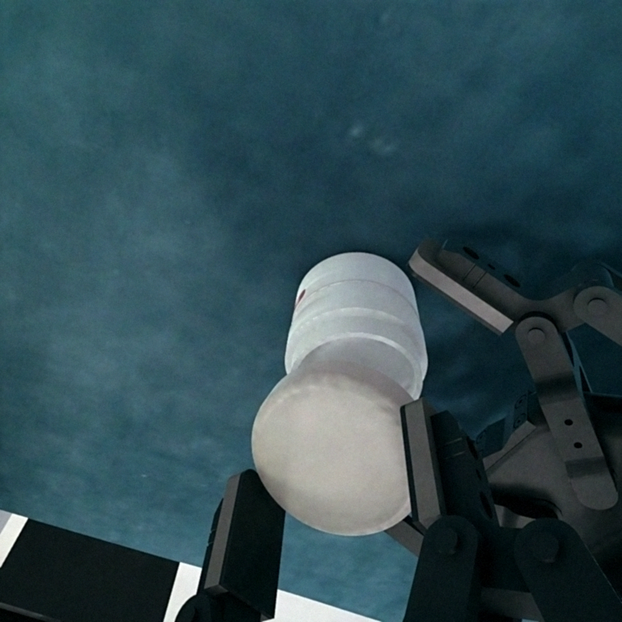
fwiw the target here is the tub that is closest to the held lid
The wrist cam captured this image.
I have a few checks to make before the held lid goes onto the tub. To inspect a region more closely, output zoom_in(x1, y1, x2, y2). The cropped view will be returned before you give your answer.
zoom_in(200, 290, 460, 550)
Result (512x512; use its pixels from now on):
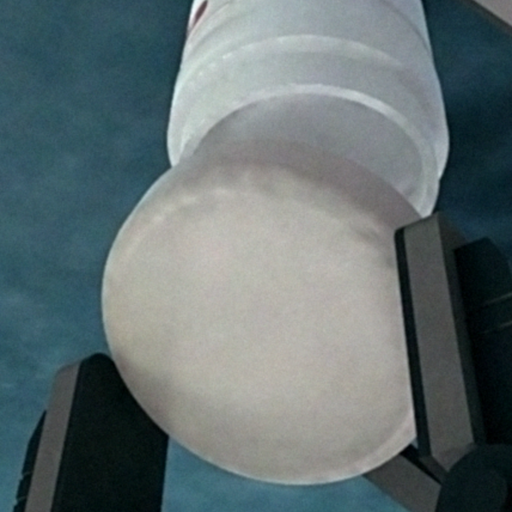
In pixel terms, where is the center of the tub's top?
(306, 186)
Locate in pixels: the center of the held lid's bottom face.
(281, 297)
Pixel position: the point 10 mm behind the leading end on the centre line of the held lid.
(267, 330)
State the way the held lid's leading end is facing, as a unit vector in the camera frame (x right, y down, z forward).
[0.28, -0.27, 0.92]
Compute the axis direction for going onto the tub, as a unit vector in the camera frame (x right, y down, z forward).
[0.07, -0.58, 0.81]
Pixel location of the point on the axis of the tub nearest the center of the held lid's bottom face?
(306, 258)
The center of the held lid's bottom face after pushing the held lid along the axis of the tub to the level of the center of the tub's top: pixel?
(283, 225)
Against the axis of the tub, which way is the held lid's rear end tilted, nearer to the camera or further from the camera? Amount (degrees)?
nearer, 19°
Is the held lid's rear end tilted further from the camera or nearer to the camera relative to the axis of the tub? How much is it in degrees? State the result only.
nearer, 19°
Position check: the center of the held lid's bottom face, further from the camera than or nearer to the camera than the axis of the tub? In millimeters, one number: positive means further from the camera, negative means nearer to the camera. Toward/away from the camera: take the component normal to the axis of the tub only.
+9.2
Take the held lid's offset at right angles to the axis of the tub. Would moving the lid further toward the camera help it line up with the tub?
Yes
